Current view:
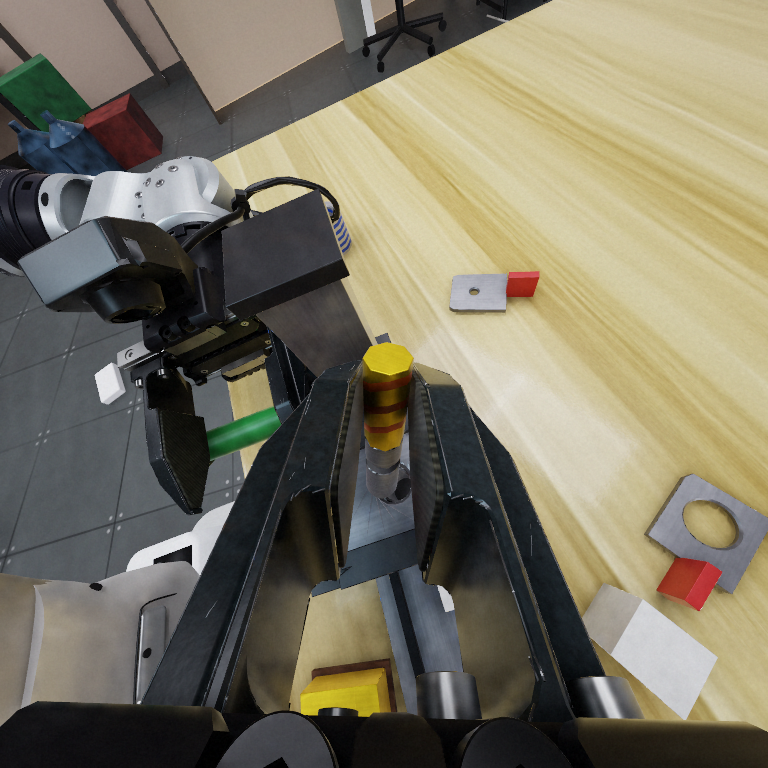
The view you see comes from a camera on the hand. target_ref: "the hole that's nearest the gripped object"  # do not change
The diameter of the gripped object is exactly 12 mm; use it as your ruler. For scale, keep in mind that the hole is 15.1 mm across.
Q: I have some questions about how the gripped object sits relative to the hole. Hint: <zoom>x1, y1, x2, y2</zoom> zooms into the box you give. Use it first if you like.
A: <zoom>290, 410, 420, 540</zoom>
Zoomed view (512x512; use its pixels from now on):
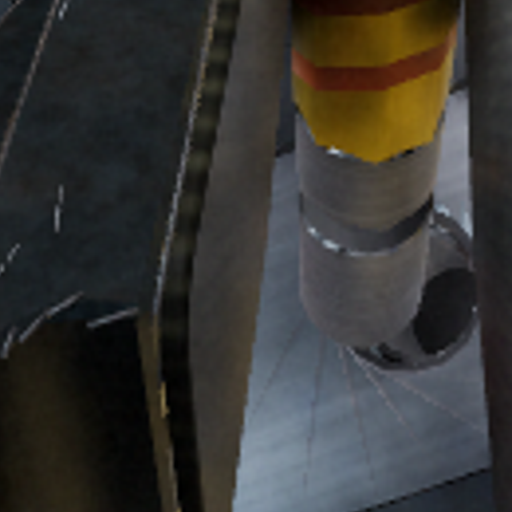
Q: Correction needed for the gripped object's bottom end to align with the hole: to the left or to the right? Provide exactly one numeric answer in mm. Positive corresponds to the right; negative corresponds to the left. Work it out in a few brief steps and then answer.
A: Leading end at (360, 299), hole at (405, 287)
Gap along the axis ≈ 8.2 mm
Pushed straight in, it lands at (378, 307)
Its miss has a component of 27.4 px to the left
Scale that way ≈ 9.19 px/mm
Offset = 27.4 / 9.19 = 3.0 mm
Final answer: 3.0
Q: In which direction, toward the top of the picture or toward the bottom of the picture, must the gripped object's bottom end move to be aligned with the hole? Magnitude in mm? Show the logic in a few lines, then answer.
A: Leading end at (360, 299), hole at (405, 287)
Gap along the axis ≈ 8.2 mm
Pushed straight in, it lands at (378, 307)
Its miss has a component of 19.7 px toward the bottom of the picture
Scale that way ≈ 9.87 px/mm
Offset = 19.7 / 9.87 = 2.0 mm
Final answer: up, 2.0 mm
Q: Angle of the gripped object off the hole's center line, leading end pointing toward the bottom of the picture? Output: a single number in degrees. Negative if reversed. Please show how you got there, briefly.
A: Leading end at (360, 299)
30 mm back along its center line: (369, 130)
If it were straight, that would be at (271, 259)
The difference has a component of 131.6 px toward the top of the picture
At about 12.72 px/mm, that's 131.6 / 12.72 = 10.3 mm
Its rear end leans asin(10.3 / 30) = 20° that way, so its leading end points toward the bottom of the picture
Final answer: 20
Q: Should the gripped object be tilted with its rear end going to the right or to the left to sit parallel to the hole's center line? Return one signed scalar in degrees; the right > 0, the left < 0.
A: -14
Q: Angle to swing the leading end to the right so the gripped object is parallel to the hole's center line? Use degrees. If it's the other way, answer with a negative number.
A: 14
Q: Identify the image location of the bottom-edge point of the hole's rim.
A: (406, 370)
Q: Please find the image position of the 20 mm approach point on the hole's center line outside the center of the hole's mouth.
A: (362, 262)
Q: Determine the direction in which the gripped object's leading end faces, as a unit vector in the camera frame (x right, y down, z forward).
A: [-0.03, 0.71, 0.71]
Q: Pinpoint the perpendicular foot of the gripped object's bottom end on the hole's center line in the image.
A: (389, 277)
